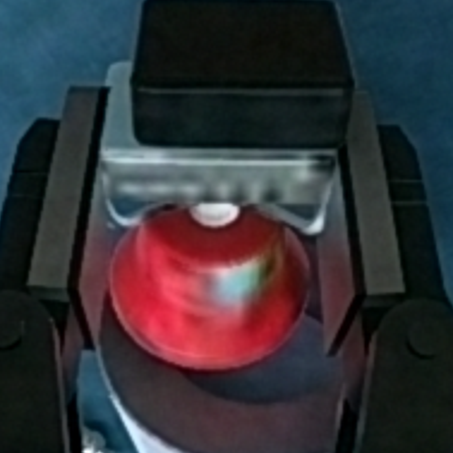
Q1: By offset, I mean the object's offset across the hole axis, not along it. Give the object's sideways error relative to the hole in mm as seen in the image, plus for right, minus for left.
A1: -9.8 mm
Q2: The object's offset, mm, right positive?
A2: -9.8 mm
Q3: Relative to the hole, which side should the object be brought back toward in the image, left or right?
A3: Right
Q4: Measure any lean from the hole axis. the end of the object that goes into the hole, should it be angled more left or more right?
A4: right
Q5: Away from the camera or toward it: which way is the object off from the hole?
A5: away
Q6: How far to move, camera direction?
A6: 6.5 mm toward the camera.
